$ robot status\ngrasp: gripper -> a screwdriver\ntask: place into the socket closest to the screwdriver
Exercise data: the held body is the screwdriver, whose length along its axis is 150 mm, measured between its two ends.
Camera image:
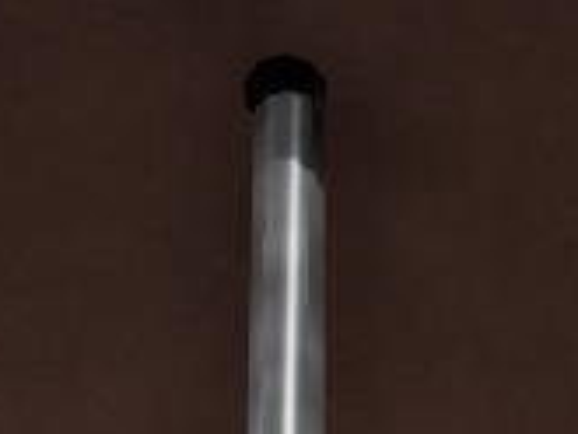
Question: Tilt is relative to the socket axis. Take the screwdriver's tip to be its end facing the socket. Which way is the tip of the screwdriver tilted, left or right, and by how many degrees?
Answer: Left, 3.3 degrees

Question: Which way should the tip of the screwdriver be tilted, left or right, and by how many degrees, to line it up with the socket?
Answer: Right, 3.3 degrees

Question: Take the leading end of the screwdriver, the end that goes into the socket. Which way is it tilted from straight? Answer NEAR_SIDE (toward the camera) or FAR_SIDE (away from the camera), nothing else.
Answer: NEAR_SIDE

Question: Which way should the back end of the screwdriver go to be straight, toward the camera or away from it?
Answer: Toward the camera, by 10.8°.

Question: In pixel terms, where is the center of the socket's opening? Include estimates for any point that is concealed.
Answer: x=285, y=93

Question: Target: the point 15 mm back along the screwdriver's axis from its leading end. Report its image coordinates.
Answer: x=287, y=272

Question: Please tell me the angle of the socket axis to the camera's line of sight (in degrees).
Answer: 31.8 deg

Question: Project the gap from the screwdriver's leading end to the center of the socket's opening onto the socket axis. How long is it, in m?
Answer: 0.0013 m

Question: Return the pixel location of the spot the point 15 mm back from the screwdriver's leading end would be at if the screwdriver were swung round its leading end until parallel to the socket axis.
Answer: x=278, y=239

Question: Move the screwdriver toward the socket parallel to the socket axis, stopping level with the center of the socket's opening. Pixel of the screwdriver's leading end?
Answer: x=290, y=104
